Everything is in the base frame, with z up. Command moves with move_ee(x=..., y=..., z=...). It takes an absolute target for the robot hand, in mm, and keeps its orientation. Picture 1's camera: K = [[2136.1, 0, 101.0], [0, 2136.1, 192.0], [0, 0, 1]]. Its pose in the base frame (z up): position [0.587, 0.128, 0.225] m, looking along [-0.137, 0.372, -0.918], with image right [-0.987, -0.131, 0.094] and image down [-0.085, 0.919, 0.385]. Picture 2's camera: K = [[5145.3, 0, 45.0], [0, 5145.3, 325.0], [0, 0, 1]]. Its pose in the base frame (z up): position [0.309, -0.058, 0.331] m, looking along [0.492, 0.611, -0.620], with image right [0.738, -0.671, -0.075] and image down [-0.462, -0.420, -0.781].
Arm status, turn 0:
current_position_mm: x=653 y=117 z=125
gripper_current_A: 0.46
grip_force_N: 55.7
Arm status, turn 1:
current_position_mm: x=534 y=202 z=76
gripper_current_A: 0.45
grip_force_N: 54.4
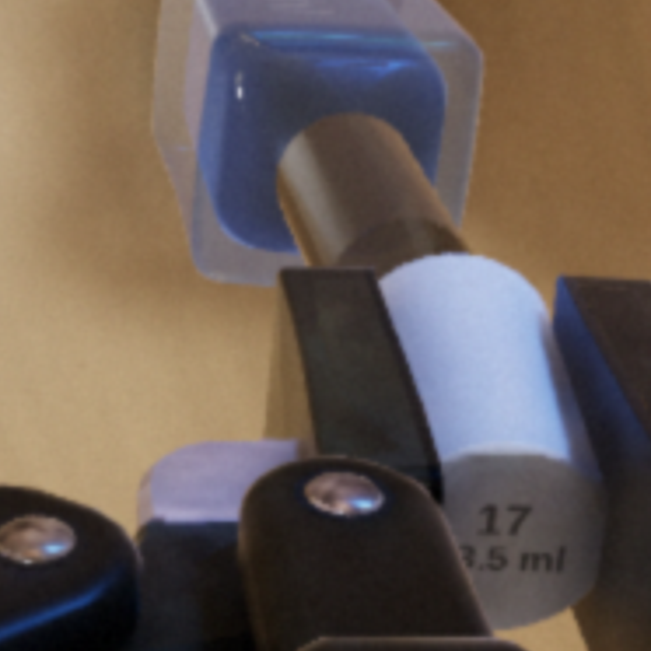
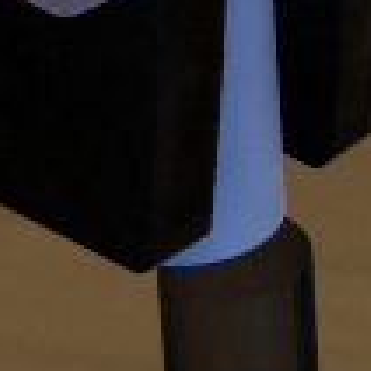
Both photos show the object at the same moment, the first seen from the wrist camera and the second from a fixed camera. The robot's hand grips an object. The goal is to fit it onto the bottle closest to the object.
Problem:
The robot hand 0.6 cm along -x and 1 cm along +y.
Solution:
move_ee(x=528, y=212, z=76)

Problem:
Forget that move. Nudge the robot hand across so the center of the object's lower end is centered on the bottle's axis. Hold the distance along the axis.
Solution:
move_ee(x=537, y=199, z=76)
